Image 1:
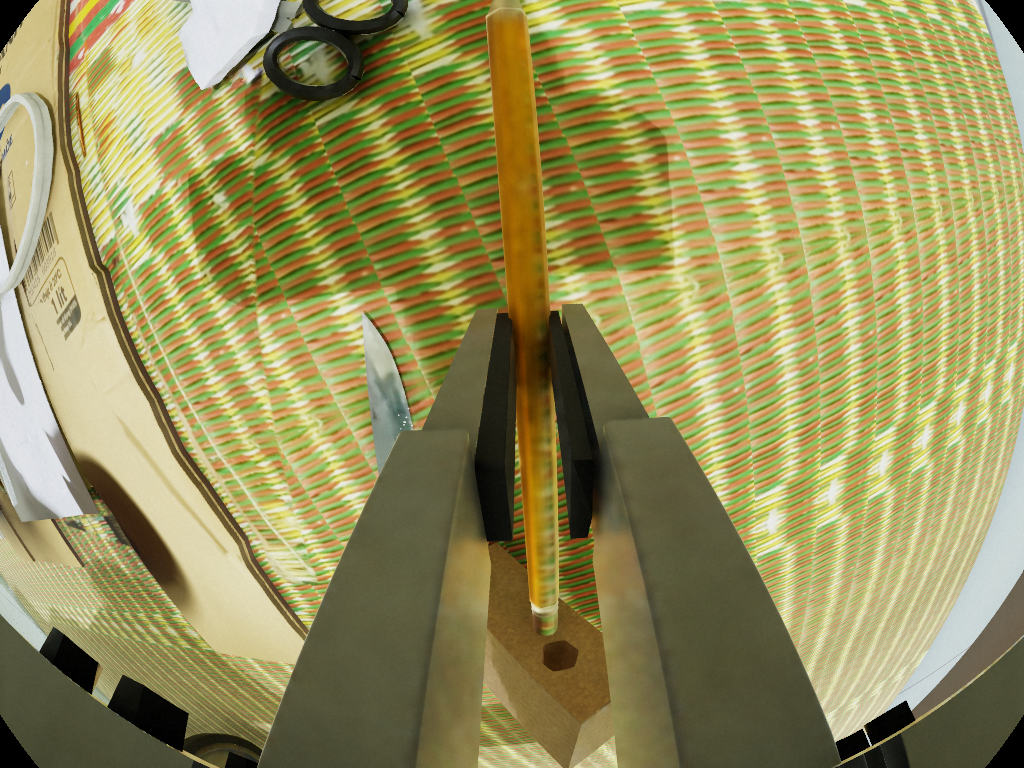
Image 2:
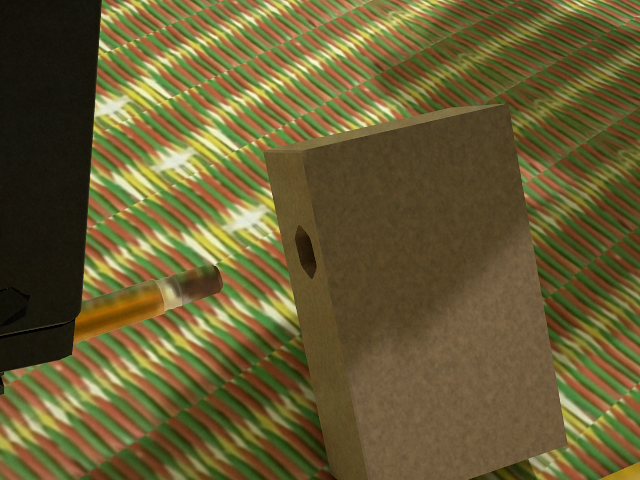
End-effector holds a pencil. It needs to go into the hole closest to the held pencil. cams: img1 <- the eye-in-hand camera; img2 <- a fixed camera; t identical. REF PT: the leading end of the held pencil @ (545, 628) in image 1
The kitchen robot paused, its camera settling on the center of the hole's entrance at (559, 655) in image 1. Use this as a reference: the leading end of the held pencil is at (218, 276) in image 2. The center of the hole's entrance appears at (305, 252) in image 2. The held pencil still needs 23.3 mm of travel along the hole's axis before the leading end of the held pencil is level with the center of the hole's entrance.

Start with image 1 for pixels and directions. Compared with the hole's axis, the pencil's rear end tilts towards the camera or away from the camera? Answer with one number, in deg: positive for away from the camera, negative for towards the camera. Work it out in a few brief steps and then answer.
Leading end at (545, 628)
50 mm back along its center line: (539, 487)
If it were straight, that would be at (552, 489)
The difference has a component of 1.9 px away from the camera
At about 2.61 px/mm, that's 1.9 / 2.61 = 0.7 mm
Its rear end leans asin(0.7 / 50) = 1° that way, so its leading end points towards the camera
Answer: 1
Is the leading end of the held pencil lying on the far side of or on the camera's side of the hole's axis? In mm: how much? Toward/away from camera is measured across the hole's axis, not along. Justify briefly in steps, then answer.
Image 1: leading end at (545, 628), hole at (559, 655)
Image 2: leading end at (218, 276), hole at (305, 252)
Let g be the gap along the axis, d the offset away from image 1's camera, and s the offset to the right in image 1
s ≈ -4.8 mm
In image 1 it looks 7.6 mm out along the axis: 0.54 g + 0.84 d + 0.02 s = 7.6
In image 2 it looks 20.1 mm out along the axis: 0.96 g + 0.24 d + 0.17 s = 20.1
Solving: g = 23.2 mm, d = -5.8 mm
Answer: camera's side, 5.8 mm
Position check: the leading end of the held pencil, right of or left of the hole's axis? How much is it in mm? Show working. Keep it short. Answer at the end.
Leading end at (545, 628), hole at (559, 655)
Gap along the axis ≈ 23.3 mm
Pushed straight in, it lands at (543, 668)
Its miss has a component of 14.7 px left
Scale that way ≈ 3.06 px/mm
Offset = 14.7 / 3.06 = 4.8 mm
Answer: left, 4.8 mm
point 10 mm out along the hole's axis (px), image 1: (560, 639)
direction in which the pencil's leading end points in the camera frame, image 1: [0.07, 0.94, 0.32]
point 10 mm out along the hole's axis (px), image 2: (265, 262)
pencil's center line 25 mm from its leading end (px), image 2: (110, 311)
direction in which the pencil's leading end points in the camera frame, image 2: [0.90, -0.29, 0.33]
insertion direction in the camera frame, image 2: [0.92, -0.24, 0.31]
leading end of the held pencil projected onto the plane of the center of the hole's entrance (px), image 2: (315, 251)
